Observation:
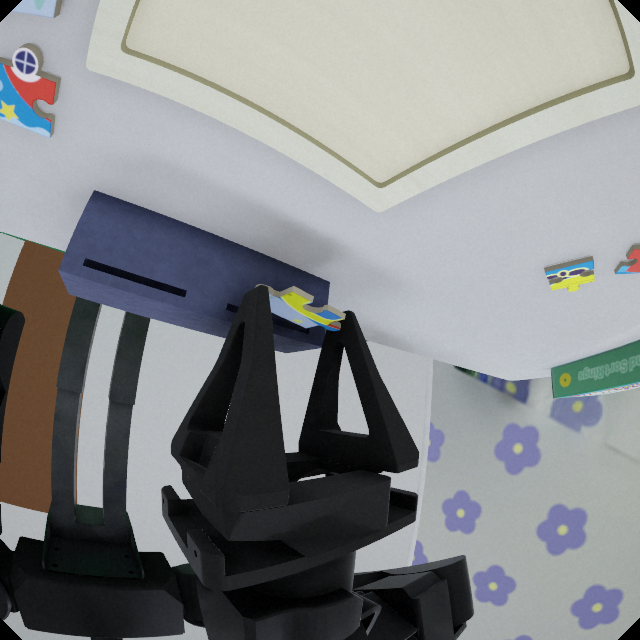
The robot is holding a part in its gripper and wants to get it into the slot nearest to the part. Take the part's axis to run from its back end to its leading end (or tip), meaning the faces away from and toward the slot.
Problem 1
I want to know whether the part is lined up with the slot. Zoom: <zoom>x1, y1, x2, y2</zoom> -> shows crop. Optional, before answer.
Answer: <zoom>210, 220, 360, 370</zoom>
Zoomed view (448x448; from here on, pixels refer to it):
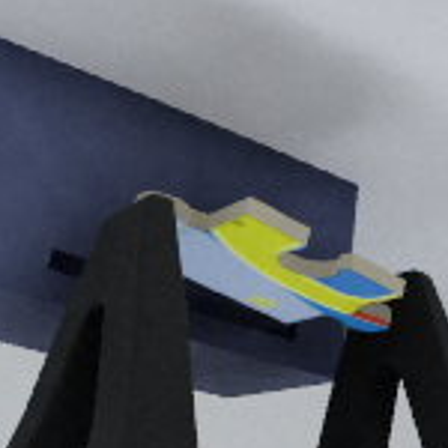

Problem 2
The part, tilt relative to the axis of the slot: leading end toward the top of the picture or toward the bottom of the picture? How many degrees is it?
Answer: 0.6 degrees up

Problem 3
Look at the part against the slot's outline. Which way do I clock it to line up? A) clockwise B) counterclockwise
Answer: B

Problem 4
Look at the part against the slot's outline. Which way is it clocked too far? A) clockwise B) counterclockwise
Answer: A

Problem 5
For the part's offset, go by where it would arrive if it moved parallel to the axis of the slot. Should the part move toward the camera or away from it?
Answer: toward

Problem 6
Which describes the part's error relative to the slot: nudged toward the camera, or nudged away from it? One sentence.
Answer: It's nudged away from the camera.

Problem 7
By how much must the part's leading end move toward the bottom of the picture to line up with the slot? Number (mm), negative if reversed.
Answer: 0.1

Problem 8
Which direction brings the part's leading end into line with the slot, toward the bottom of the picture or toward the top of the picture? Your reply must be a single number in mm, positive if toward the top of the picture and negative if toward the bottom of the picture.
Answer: -0.1

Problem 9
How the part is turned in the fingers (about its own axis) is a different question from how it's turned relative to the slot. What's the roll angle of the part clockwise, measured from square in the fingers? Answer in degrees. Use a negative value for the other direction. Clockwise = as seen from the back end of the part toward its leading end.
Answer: 10.9

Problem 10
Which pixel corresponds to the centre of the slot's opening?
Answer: [181, 298]

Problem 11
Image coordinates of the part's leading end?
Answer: [219, 284]

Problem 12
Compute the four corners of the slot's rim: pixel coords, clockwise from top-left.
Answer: [51, 248], [297, 323], [295, 341], [47, 268]

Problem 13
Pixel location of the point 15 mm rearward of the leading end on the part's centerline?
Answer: [273, 267]

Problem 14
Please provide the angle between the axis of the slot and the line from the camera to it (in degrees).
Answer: 31.6

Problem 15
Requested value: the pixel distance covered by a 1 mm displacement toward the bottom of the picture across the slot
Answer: 6.0

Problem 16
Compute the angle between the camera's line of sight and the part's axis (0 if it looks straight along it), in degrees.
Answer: 34.6

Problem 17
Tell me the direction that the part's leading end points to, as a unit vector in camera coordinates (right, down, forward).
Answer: [-0.64, 0.16, 0.75]

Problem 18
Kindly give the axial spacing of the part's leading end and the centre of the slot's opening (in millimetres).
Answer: 6.5

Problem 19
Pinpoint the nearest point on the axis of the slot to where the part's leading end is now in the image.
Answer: [201, 291]

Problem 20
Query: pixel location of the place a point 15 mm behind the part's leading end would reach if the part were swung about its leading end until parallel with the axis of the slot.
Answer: [273, 266]

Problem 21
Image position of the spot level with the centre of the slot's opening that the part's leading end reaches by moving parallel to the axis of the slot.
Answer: [199, 291]
